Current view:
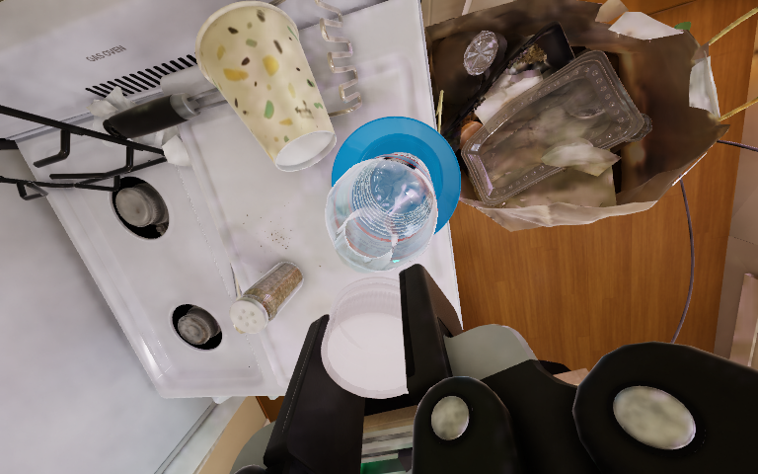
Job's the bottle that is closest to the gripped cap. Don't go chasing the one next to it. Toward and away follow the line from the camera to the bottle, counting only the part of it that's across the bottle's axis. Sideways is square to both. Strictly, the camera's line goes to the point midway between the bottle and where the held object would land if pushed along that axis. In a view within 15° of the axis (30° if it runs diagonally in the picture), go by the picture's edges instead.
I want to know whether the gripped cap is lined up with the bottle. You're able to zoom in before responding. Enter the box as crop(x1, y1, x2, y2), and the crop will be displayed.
crop(270, 150, 520, 400)
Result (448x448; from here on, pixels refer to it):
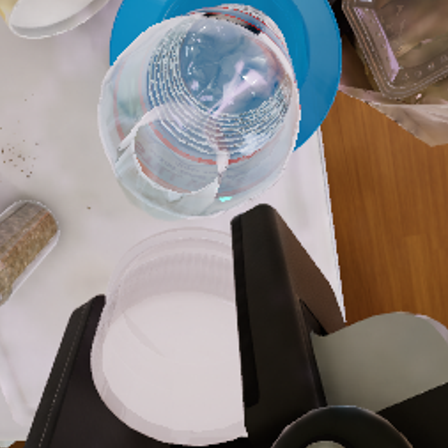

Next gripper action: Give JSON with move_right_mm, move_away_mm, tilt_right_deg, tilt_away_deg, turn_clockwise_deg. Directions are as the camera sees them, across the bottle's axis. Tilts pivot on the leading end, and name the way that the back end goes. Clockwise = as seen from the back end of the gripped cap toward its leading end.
{"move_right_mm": -14.1, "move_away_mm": -3.9, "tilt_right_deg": -6, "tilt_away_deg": 1, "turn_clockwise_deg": 0}
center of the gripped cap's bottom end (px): [194, 305]
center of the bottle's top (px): [167, 172]
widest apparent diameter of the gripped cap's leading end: 177 px
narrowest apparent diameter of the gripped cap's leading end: 146 px
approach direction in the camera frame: [0.15, -0.33, 0.93]
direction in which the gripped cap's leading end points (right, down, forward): [0.06, -0.35, 0.93]
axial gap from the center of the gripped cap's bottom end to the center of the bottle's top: 35.6 mm
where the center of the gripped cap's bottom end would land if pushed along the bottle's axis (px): [219, 209]
